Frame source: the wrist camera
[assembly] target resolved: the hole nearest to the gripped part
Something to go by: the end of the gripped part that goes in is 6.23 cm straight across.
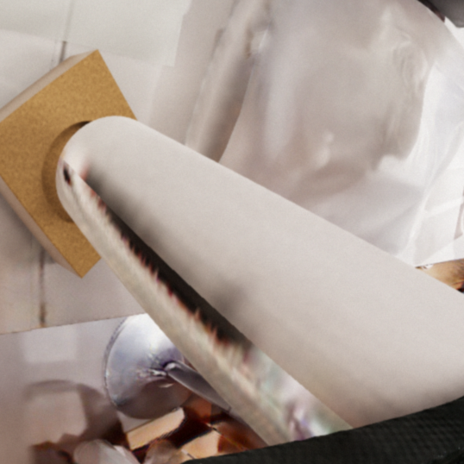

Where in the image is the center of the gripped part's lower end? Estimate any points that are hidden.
[110, 172]
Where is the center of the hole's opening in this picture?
[90, 174]
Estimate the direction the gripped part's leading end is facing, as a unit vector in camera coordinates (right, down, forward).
[-0.67, -0.38, 0.64]
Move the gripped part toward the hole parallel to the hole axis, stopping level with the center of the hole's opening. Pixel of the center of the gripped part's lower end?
[81, 167]
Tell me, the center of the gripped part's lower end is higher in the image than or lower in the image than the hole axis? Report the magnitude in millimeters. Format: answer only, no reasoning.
3.1 mm higher
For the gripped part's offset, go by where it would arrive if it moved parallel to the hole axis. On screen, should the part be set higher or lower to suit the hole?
lower
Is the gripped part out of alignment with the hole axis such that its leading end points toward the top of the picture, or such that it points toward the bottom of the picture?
up
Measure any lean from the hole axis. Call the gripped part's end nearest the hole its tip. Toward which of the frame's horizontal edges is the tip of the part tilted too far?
Toward the top edge
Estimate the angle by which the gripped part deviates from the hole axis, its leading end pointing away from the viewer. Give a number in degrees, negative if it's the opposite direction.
5.2
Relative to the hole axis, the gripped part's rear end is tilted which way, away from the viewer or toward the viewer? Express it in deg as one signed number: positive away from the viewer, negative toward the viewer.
-5.2
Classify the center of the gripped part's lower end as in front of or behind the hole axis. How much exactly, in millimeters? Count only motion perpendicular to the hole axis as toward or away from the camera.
6.9 mm in front
